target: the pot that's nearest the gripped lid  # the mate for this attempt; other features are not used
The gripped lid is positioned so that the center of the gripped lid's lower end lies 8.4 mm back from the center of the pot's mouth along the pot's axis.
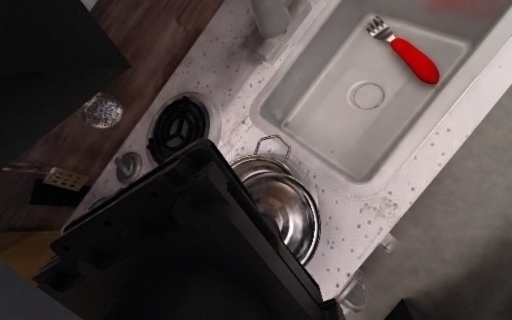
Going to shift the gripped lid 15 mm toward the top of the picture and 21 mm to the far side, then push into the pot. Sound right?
Yes. It's already straight, so go ahead.
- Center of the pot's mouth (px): x=251, y=204
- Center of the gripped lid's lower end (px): x=267, y=222
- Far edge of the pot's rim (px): x=209, y=201
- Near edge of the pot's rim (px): x=300, y=208
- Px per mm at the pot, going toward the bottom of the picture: 1.1
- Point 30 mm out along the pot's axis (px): x=235, y=202
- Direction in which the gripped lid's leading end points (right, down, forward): [0.39, 0.25, 0.88]
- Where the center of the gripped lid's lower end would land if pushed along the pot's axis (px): x=270, y=222
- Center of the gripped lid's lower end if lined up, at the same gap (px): x=247, y=204
